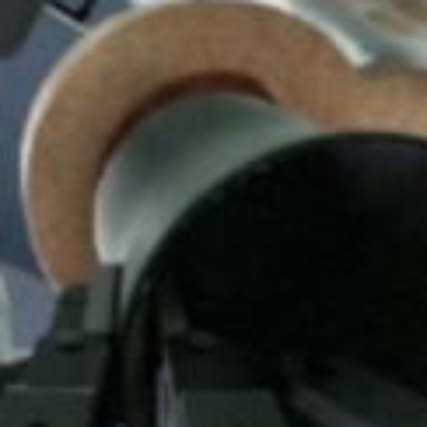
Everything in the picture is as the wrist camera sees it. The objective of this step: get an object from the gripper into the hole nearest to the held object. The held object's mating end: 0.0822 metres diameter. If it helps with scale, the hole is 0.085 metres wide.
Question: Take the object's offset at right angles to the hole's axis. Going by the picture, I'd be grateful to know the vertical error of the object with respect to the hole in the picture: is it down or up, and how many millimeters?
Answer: Down, 3.9 mm
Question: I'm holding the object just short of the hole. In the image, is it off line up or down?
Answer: down
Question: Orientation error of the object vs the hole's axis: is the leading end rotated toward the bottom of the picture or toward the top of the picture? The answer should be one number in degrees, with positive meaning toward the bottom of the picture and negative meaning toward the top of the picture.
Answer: 2.5
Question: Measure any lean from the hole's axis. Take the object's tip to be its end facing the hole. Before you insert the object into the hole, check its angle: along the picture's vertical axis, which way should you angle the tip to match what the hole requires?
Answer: Up
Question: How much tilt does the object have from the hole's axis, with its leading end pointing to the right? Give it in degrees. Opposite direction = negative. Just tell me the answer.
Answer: 3.2
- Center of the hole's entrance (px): (212, 189)
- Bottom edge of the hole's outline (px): (208, 298)
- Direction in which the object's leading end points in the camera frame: [-0.11, -0.18, 0.98]
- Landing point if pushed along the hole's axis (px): (202, 200)
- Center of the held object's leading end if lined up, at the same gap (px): (226, 202)
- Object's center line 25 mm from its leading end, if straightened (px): (242, 241)
